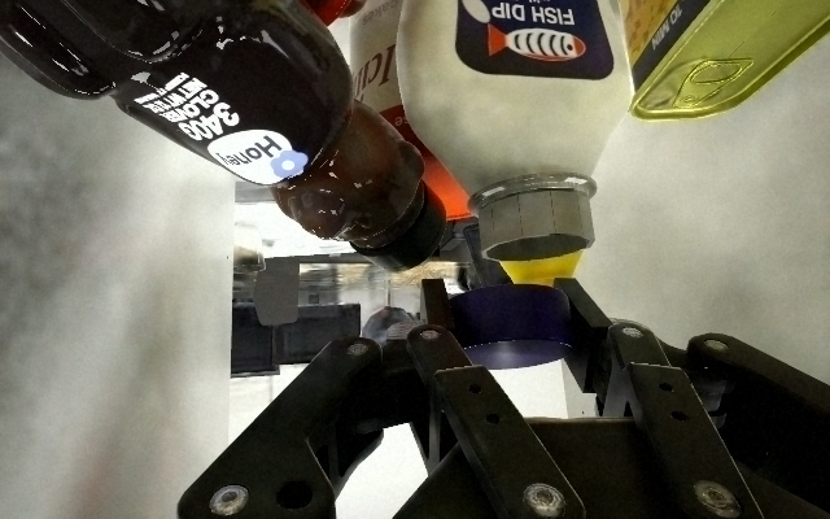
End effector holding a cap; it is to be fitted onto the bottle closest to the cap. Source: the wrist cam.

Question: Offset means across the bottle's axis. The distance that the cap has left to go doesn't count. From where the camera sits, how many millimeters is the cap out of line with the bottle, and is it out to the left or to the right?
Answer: 12.3 mm, to the left
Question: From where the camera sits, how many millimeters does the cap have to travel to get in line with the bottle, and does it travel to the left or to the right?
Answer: 12.3 mm, to the right
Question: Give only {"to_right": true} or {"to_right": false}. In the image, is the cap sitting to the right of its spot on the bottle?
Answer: {"to_right": false}
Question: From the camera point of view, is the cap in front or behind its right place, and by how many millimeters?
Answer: Behind, 5.6 mm
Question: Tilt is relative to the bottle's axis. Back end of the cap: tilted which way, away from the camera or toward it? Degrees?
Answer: Toward the camera, 12°
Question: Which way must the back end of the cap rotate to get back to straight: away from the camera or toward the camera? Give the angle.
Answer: Away from the camera, 12°
